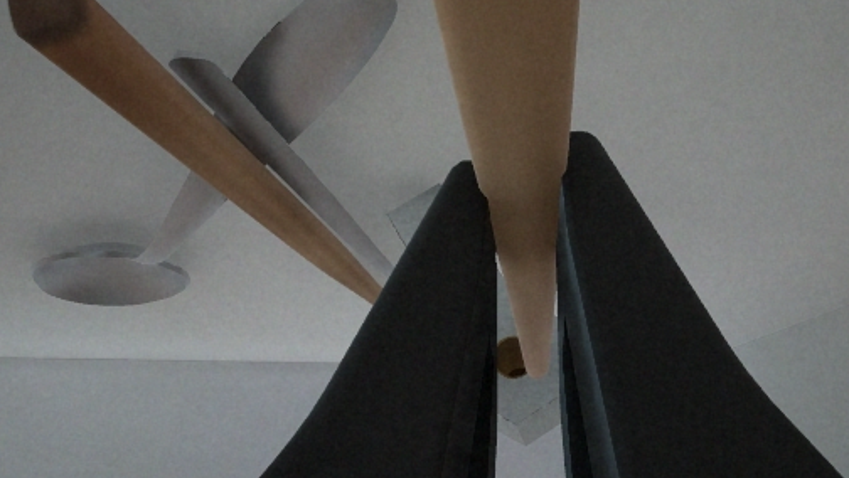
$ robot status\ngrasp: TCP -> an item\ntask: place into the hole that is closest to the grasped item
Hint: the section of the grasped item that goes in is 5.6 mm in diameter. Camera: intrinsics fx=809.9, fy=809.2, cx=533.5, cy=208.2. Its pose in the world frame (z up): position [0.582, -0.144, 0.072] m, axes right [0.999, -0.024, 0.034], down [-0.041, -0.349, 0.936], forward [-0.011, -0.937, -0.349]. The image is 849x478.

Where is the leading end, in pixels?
(537, 367)

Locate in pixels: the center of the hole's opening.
(513, 357)

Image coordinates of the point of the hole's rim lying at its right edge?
(533, 357)

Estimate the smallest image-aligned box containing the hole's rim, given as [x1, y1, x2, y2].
[494, 338, 532, 376]

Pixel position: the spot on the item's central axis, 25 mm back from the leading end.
(535, 342)

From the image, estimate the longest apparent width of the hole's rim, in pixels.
39

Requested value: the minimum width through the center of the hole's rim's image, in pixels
38

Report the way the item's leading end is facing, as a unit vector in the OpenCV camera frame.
[0.02, 0.35, 0.94]

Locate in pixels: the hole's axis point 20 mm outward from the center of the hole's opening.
(508, 338)

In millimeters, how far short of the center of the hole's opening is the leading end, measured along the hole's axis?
Unclear when looking along the axis: about 0 to 19 mm. A side view would help.

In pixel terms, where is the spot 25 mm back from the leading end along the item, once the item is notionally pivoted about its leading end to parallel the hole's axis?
(534, 342)

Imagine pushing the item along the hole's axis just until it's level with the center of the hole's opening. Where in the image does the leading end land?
(538, 379)

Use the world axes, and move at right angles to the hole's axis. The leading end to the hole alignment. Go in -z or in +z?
-z

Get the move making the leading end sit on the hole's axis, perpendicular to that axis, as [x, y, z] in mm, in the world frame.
[-5.2, 0.0, -5.0]

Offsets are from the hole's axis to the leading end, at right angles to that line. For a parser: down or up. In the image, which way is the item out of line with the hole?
down

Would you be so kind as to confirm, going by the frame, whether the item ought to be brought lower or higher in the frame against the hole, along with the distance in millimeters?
Higher, 4.8 mm

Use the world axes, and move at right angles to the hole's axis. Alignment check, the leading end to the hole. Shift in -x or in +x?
-x

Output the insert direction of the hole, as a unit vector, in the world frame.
[0.00, -1.00, 0.00]

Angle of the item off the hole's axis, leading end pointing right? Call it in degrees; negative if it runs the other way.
0

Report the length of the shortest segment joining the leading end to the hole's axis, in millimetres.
7.2
